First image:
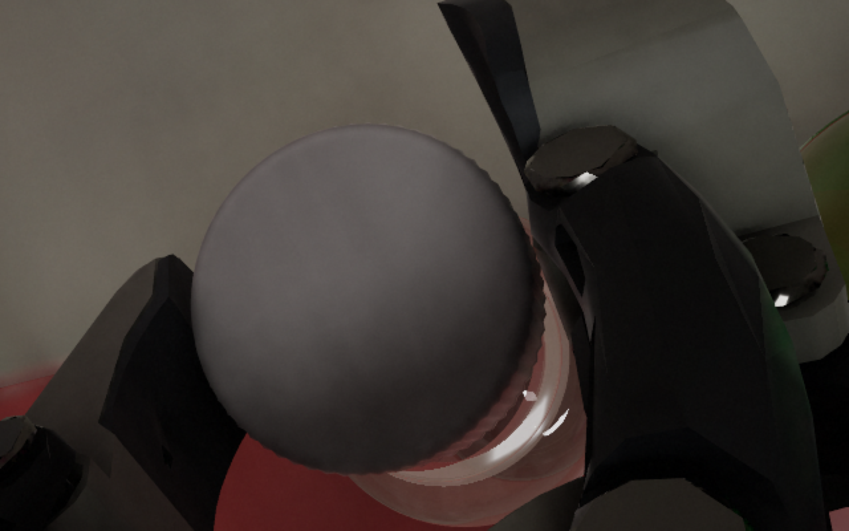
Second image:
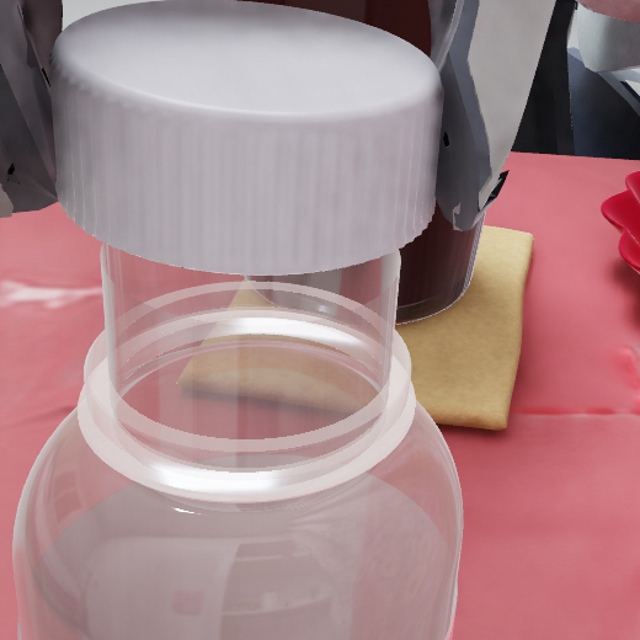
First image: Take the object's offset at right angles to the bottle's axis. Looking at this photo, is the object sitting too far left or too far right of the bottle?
It's sitting too far left.
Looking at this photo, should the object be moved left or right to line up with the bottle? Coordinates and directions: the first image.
It should be moved right.
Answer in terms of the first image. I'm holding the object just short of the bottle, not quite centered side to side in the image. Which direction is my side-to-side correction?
Rightward.
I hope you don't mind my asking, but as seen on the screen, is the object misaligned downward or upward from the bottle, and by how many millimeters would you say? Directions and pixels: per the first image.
Upward, 3.8 mm
